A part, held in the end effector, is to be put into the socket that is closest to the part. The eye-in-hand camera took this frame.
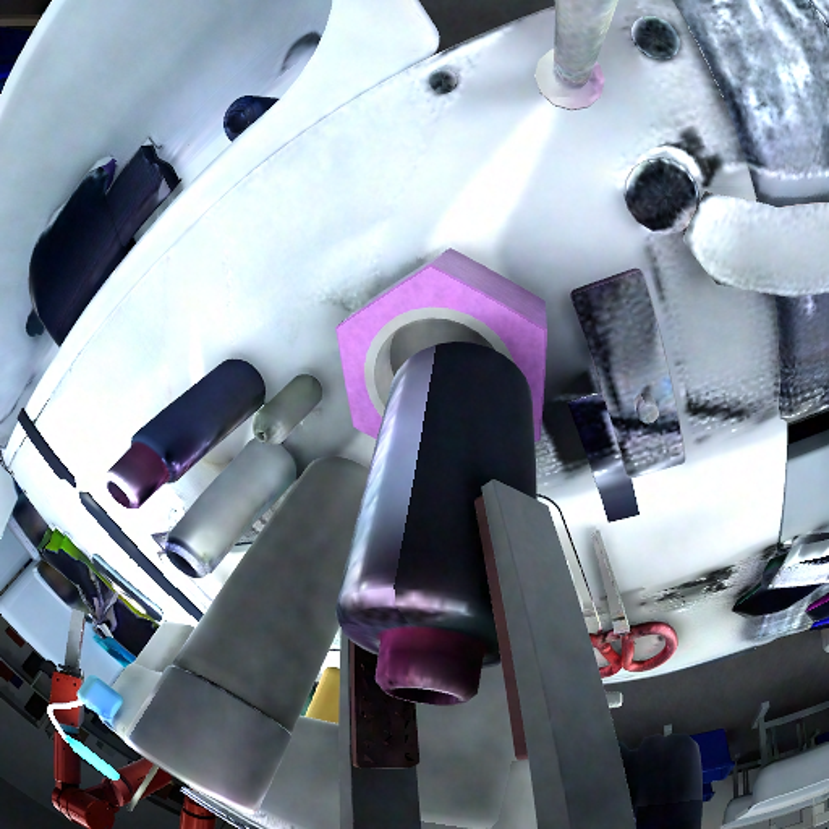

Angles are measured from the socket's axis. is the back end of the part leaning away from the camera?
yes

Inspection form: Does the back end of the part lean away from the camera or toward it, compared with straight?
The back end leans 5° away from the camera.

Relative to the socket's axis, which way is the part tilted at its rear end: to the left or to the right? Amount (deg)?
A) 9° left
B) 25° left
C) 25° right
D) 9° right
D

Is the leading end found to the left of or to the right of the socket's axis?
Right

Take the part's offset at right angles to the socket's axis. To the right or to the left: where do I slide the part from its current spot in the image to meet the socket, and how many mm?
To the left, 10.1 mm
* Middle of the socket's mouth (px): (438, 384)
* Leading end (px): (460, 399)
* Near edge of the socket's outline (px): (462, 323)
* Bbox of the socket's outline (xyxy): [374, 318, 507, 441]
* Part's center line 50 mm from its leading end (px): (450, 501)
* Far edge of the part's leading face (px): (439, 445)
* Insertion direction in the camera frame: [0.26, -0.51, 0.82]
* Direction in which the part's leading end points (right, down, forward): [0.14, -0.62, 0.77]
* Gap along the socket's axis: 6.8 mm
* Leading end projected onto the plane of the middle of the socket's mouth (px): (463, 390)
